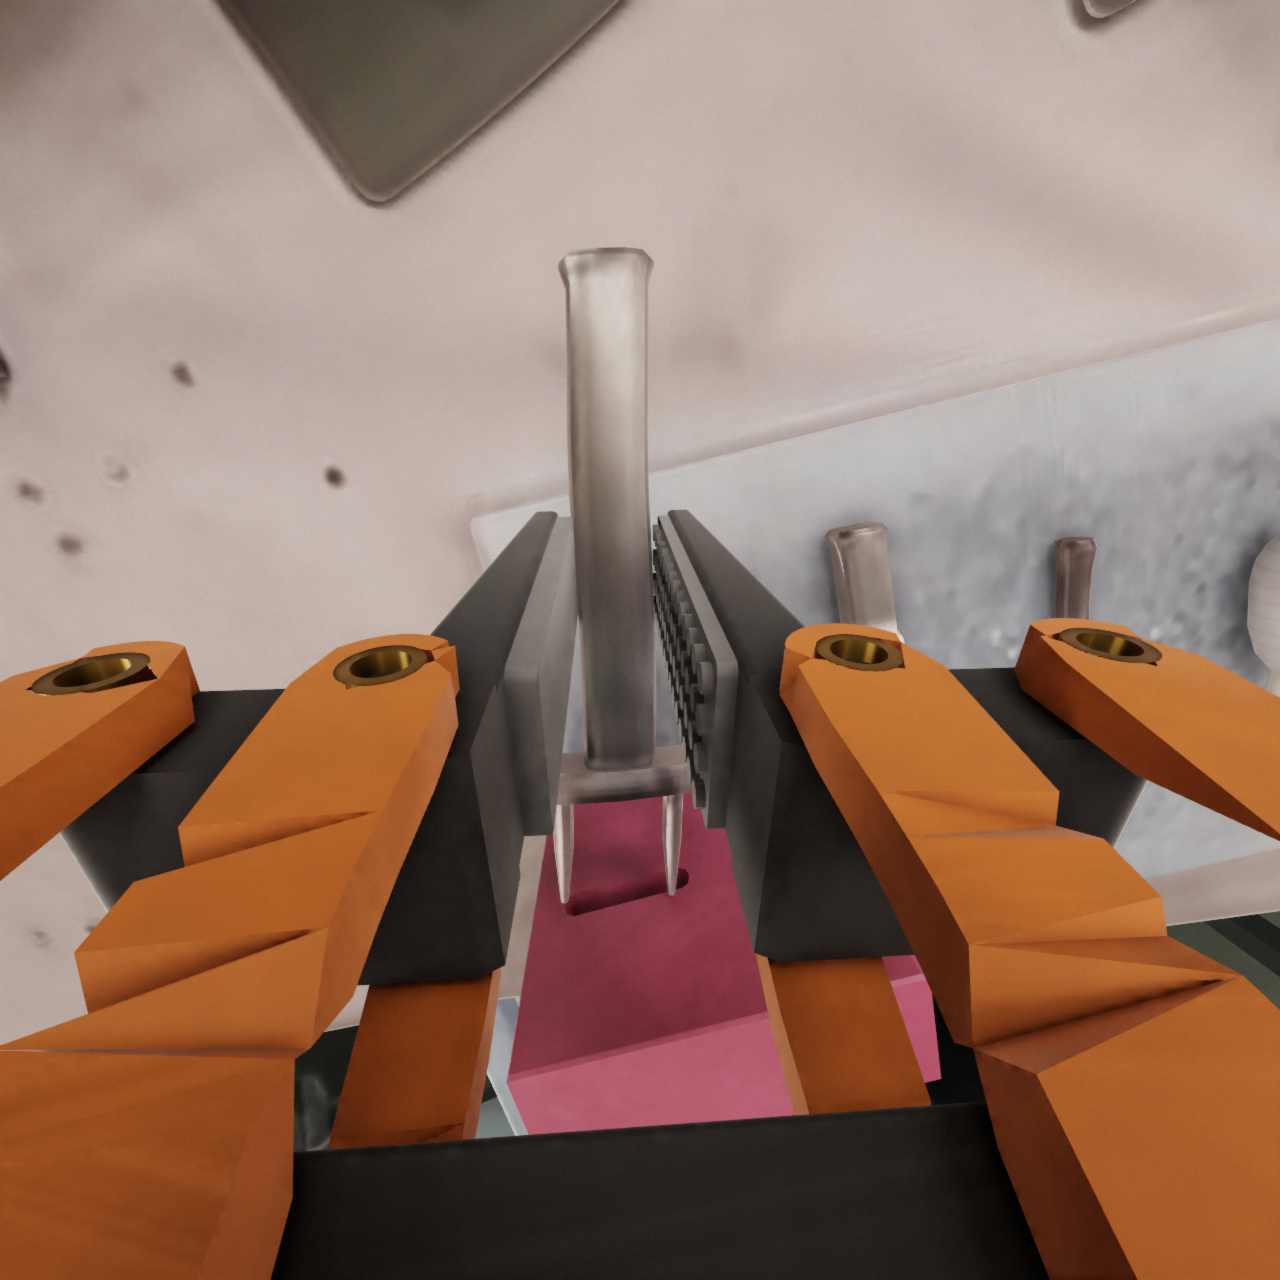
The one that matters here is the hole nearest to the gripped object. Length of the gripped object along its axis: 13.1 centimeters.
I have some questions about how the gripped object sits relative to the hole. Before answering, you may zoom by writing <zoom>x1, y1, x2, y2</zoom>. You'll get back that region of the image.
<zoom>250, 420, 930, 1100</zoom>
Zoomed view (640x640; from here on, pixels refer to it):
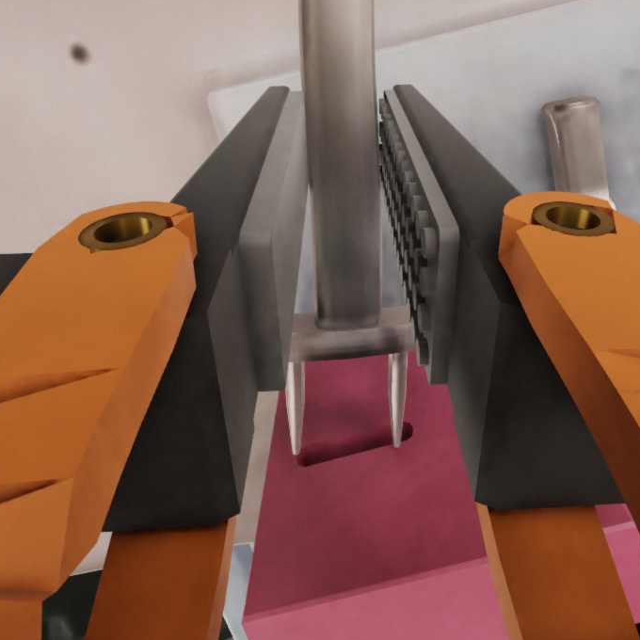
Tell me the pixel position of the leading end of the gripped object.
(346, 449)
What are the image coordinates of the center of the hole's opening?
(354, 443)
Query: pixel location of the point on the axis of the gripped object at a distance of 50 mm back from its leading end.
(340, 250)
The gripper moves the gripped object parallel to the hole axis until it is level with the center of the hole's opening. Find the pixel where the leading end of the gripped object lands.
(349, 459)
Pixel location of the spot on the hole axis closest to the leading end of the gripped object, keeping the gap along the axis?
(351, 434)
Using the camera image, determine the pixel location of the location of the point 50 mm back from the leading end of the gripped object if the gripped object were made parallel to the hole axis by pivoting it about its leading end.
(290, 264)
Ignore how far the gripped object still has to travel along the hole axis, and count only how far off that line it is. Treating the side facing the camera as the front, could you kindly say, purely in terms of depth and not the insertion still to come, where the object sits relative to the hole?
In front of it
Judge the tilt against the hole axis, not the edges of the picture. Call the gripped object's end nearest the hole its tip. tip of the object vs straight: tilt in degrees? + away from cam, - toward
-3°
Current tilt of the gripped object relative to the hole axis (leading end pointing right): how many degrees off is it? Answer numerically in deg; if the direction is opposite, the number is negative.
-13
